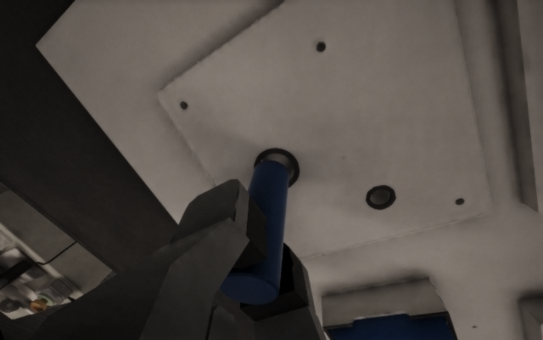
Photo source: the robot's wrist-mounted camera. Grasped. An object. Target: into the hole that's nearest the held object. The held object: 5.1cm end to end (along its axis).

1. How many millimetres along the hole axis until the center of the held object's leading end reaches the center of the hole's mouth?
5.4 mm
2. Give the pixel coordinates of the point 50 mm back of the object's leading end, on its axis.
(248, 289)
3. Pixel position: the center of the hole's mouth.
(276, 170)
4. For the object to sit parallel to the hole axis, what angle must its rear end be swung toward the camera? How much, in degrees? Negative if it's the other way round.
9
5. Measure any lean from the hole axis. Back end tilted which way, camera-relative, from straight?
Away from the camera.
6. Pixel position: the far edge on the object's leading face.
(266, 187)
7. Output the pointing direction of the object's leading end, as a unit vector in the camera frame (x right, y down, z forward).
[0.12, -0.58, 0.81]
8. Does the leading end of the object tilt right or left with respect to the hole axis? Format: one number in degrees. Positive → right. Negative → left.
-6
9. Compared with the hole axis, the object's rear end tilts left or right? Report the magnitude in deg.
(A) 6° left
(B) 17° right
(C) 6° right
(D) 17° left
C
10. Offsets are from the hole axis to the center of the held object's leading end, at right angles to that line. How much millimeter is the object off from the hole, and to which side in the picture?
1.5 mm to the left
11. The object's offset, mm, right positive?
-1.5 mm
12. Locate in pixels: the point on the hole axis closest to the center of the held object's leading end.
(274, 175)
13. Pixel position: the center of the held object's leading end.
(271, 174)
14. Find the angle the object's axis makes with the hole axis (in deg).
10°
